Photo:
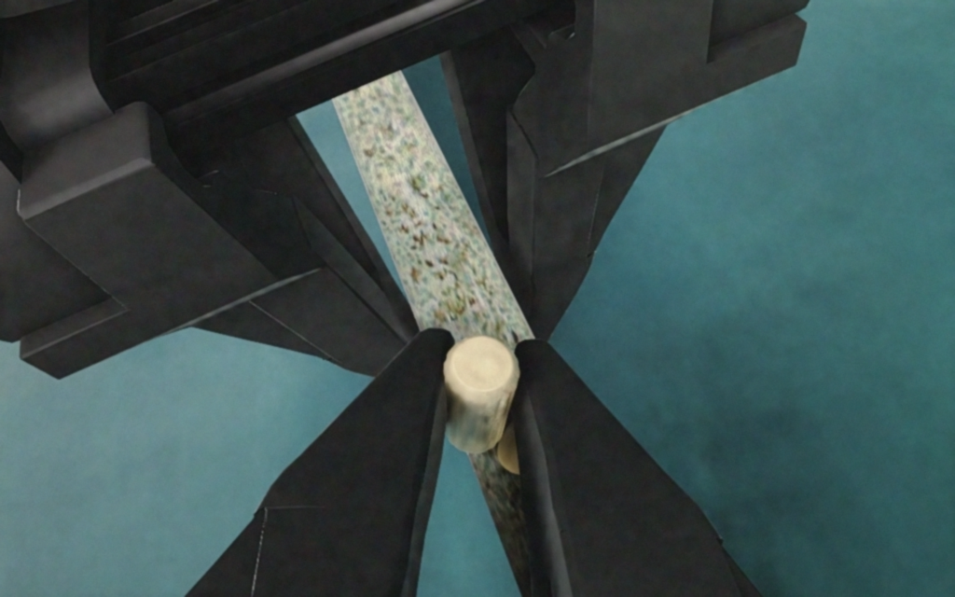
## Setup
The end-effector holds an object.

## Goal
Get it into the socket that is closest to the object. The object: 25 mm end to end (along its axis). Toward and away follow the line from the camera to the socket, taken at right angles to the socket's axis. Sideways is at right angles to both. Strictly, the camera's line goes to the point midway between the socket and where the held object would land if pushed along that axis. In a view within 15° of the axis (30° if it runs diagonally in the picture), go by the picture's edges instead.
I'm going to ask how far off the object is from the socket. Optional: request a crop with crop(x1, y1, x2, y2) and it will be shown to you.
crop(360, 250, 650, 540)
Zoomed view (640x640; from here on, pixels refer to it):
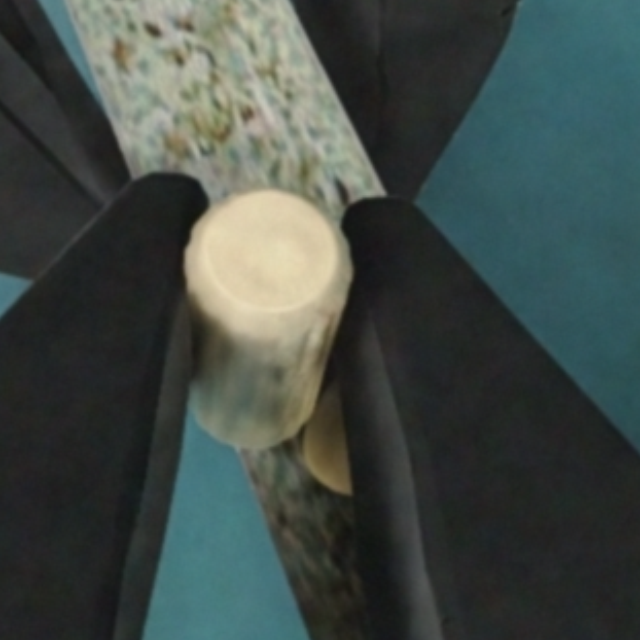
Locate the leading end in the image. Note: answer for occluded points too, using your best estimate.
[248, 393]
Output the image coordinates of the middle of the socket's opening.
[365, 429]
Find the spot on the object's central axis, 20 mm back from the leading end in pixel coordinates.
[265, 282]
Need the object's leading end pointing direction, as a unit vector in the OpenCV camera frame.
[-0.05, 0.44, 0.89]
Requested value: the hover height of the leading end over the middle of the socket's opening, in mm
3.8 mm
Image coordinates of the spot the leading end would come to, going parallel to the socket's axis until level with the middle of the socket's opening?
[260, 416]
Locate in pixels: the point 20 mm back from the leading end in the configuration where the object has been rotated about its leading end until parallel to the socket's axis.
[168, 244]
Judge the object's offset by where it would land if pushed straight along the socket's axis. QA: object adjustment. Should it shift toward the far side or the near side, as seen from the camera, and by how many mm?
Near side, 3.7 mm
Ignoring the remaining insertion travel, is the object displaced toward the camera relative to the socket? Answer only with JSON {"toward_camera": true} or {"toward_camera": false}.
{"toward_camera": false}
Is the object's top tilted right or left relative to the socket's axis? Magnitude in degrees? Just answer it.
right, 10°
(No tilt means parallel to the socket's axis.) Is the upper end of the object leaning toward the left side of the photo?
No
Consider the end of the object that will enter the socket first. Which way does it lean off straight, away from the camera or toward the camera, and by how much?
Away from the camera, 11°
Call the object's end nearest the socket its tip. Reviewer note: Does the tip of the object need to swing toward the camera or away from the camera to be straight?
The tip needs to swing 11° toward the camera.
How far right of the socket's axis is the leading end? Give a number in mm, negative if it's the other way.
-5.6
